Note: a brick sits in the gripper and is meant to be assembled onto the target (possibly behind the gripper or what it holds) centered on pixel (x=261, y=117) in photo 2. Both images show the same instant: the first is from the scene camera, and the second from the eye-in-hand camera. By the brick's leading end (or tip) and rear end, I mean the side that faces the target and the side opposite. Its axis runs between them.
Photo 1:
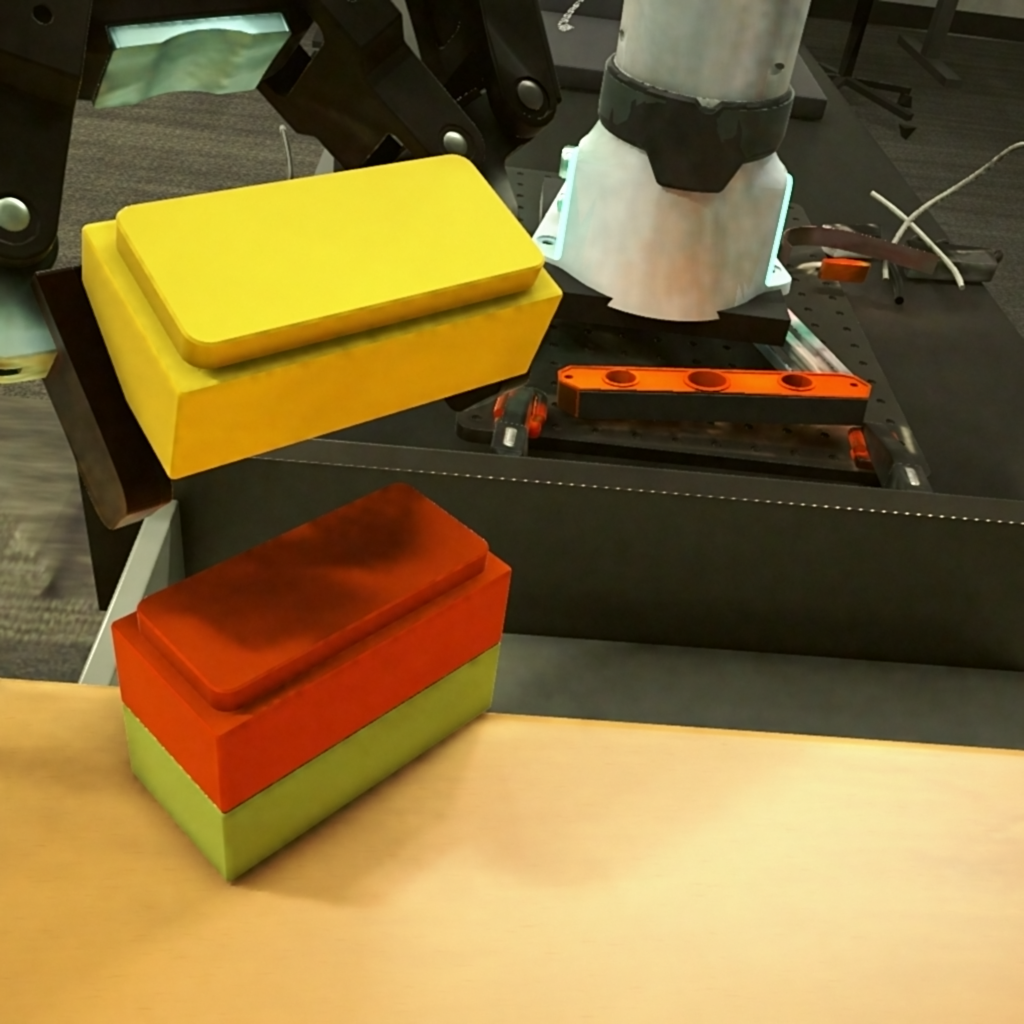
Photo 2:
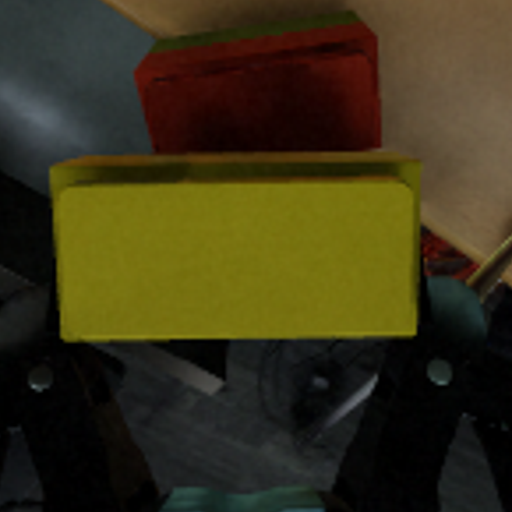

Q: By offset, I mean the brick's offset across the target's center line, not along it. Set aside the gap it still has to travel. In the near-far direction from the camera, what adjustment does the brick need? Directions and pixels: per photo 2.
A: Move it nearer the camera.
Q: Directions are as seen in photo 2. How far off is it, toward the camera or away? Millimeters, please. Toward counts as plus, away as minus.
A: -10.8 mm
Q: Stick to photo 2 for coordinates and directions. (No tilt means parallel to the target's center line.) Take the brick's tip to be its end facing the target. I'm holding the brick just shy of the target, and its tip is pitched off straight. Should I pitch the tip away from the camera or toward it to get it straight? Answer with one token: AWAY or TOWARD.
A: TOWARD
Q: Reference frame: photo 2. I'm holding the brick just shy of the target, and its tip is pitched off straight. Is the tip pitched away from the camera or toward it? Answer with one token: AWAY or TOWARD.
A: AWAY
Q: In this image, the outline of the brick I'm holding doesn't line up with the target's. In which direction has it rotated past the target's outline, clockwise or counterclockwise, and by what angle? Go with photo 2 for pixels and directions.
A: Clockwise, 8°.
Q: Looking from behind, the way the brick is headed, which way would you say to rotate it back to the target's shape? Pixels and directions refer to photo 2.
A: Counterclockwise.
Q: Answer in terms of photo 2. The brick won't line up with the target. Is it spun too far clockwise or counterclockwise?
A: It's spun 8° too far clockwise.
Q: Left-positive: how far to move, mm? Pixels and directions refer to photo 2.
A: -4.4 mm
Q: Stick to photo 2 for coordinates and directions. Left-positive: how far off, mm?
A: 4.4 mm
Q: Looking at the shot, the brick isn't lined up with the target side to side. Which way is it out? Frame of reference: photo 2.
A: Left
